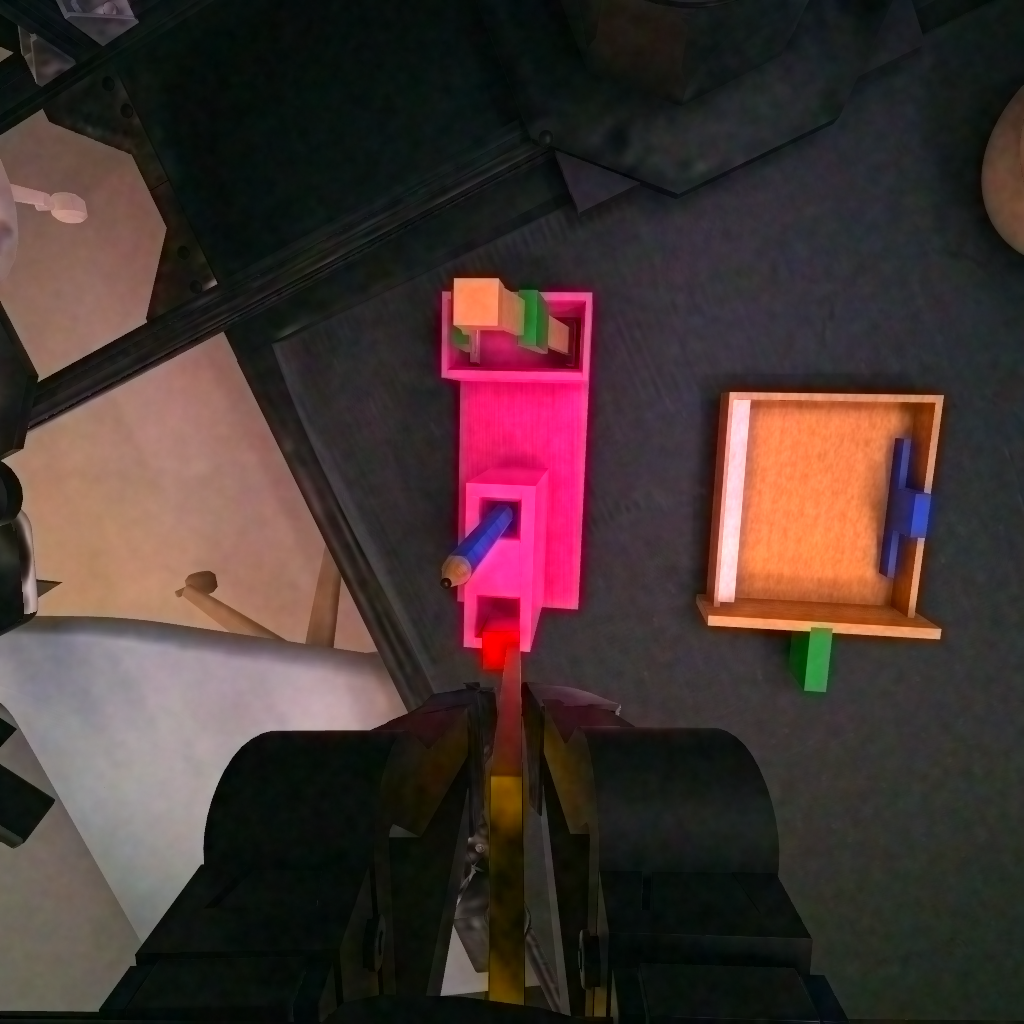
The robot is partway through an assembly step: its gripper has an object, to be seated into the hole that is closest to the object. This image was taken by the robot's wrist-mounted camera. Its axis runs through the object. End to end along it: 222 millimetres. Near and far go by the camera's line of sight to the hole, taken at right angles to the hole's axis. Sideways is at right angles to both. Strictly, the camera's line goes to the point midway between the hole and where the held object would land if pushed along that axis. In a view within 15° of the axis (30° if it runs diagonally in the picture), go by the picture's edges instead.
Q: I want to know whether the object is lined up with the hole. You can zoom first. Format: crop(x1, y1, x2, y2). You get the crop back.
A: crop(450, 580, 580, 710)
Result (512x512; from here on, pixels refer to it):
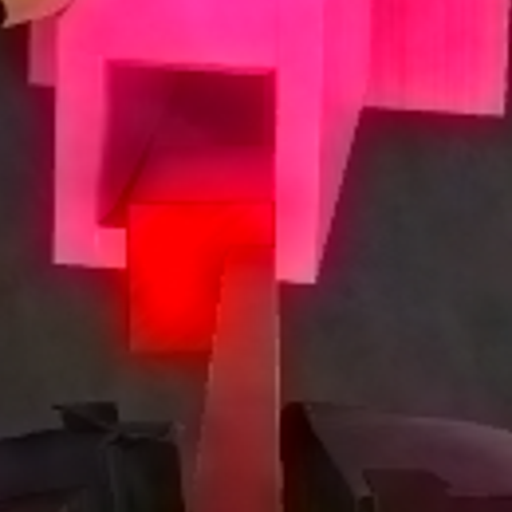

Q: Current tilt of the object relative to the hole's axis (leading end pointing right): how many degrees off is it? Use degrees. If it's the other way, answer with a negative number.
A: -0.8

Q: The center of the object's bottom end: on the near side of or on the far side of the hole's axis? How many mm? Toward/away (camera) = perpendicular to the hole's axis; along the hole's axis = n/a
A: far side, 3.6 mm

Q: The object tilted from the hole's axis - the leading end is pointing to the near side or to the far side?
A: far side

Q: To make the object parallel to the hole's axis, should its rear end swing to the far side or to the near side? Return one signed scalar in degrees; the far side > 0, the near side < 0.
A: 15.7

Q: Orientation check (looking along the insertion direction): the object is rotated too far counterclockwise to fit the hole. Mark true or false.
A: True

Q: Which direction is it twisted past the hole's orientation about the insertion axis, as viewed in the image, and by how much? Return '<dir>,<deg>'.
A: counterclockwise,3.1
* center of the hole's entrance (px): (186, 147)
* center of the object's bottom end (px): (214, 207)
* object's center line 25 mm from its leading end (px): (209, 232)
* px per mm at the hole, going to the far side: 7.5
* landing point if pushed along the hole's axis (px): (220, 191)
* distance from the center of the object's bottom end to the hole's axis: 7.2 mm
